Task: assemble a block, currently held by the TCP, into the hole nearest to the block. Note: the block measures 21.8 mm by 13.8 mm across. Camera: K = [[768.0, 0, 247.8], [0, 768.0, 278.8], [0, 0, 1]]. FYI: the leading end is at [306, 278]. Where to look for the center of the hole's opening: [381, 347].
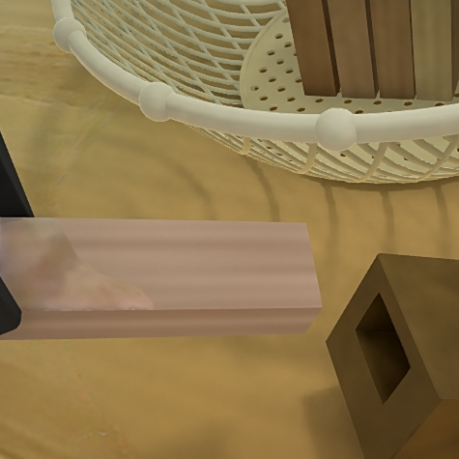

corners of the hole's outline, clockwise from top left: [379, 290], [411, 367], [382, 406], [354, 330]
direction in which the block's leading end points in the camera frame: [0.96, 0.00, 0.27]
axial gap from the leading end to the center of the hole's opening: 22.9 mm
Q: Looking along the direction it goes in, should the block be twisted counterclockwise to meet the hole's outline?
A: Yes.
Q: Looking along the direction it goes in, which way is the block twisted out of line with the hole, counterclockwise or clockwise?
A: It's twisted 14° clockwise out of line.
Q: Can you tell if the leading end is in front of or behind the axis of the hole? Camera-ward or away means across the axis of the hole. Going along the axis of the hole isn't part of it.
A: in front
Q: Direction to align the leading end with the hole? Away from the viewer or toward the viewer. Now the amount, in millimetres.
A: away, 4.6 mm
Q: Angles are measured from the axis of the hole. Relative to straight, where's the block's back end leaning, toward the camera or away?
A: It's leaning away from the camera.
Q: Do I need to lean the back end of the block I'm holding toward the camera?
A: Yes.
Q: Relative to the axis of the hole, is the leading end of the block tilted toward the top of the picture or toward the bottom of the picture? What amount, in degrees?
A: up, 4°
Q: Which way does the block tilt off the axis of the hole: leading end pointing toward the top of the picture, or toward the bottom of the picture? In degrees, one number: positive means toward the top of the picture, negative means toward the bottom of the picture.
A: 4
